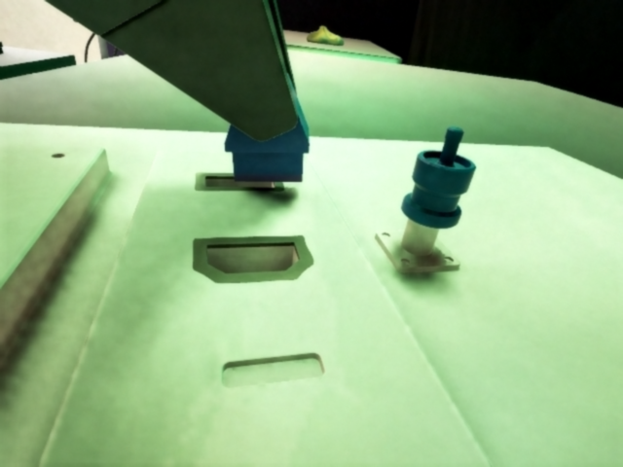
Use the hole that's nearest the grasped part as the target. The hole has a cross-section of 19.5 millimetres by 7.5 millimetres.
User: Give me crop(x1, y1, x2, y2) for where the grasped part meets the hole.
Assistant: crop(140, 100, 350, 310)
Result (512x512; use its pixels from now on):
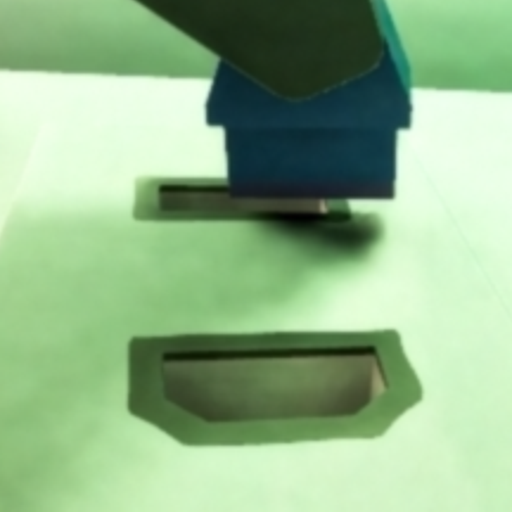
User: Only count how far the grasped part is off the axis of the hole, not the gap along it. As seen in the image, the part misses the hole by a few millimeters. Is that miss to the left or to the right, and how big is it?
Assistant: To the right, 8.0 mm
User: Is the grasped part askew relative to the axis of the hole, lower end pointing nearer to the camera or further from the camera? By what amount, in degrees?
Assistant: 10° further
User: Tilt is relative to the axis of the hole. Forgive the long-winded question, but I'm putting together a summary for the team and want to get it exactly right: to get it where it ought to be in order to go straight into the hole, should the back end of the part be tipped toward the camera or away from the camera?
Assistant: Away
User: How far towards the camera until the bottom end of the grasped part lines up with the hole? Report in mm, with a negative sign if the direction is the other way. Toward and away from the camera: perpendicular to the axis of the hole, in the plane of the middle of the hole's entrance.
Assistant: -2.7
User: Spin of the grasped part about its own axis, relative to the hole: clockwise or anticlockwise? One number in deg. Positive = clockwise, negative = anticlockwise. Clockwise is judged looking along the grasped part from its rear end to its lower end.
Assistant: +10
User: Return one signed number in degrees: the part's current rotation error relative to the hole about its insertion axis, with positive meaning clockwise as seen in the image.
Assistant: 10
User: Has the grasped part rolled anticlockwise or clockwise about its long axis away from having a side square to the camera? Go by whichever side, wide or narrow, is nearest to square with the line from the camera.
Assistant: Clockwise
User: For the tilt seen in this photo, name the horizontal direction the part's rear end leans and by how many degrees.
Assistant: Left, 5°
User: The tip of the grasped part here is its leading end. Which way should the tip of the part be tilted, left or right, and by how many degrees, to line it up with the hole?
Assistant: Left, 5 degrees
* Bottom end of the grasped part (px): [314, 183]
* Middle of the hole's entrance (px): [243, 198]
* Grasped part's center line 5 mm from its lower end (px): [312, 144]
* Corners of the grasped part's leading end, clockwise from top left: [236, 166], [394, 169], [395, 200], [229, 197]
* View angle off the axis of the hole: 66°
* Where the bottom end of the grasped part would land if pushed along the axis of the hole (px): [312, 211]
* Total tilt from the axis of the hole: 11°
